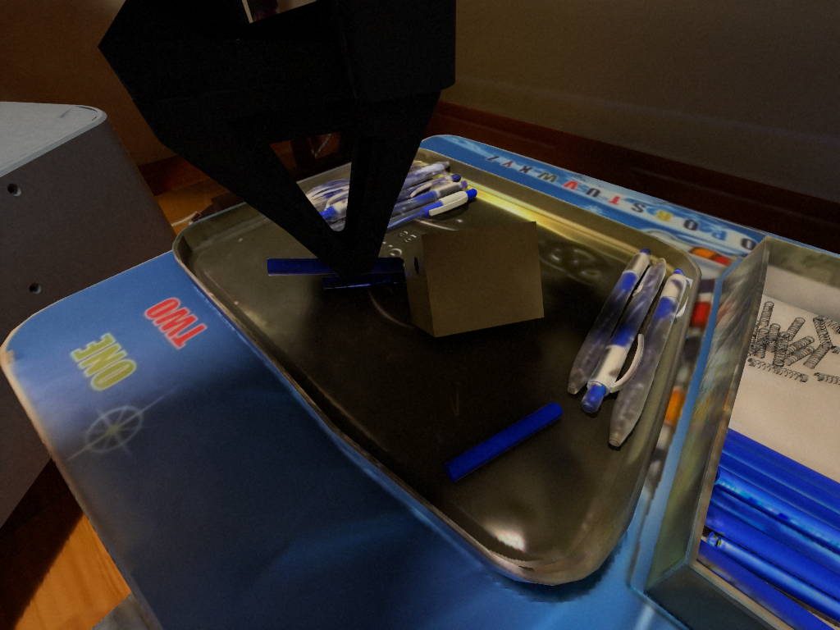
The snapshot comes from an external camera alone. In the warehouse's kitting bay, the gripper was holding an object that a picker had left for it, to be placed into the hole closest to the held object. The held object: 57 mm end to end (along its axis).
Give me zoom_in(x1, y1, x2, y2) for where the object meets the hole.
zoom_in(350, 220, 450, 320)
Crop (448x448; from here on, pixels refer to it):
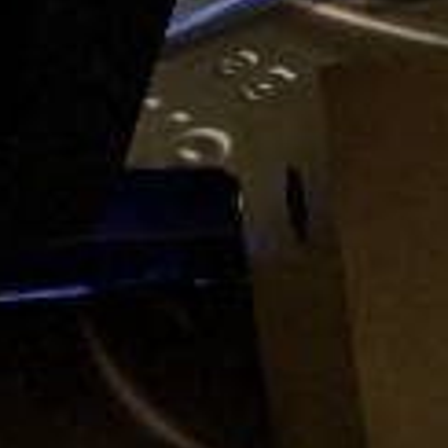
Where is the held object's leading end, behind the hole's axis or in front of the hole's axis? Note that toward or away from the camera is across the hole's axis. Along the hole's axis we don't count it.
behind
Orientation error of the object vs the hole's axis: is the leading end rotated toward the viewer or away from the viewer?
away
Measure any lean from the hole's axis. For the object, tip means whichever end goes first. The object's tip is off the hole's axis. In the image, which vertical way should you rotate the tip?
Up
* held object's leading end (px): (237, 200)
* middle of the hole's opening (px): (296, 205)
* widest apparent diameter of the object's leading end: 62 px
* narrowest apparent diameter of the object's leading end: 18 px
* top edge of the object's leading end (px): (236, 168)
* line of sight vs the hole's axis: 77°
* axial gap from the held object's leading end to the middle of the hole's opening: 4 mm
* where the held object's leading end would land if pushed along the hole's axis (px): (273, 195)
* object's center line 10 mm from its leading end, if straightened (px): (141, 213)
